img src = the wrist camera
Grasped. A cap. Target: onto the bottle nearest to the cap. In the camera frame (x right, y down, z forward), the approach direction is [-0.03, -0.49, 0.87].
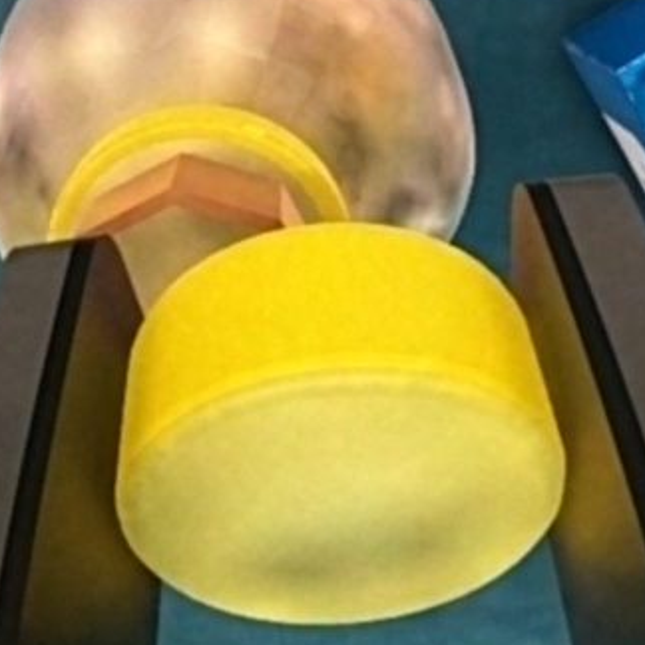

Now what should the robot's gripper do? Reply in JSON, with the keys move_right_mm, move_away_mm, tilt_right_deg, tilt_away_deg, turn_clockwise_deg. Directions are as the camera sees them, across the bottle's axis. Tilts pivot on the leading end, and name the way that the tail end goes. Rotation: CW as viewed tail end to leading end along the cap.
{"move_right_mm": -11.4, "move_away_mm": 2.1, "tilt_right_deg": -2, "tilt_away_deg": -16, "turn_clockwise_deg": 0}
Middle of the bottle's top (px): [188, 323]
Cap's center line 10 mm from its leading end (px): [340, 482]
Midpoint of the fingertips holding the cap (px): [330, 362]
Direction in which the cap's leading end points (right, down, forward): [-0.05, -0.72, 0.69]
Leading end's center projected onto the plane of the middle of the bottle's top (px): [324, 306]
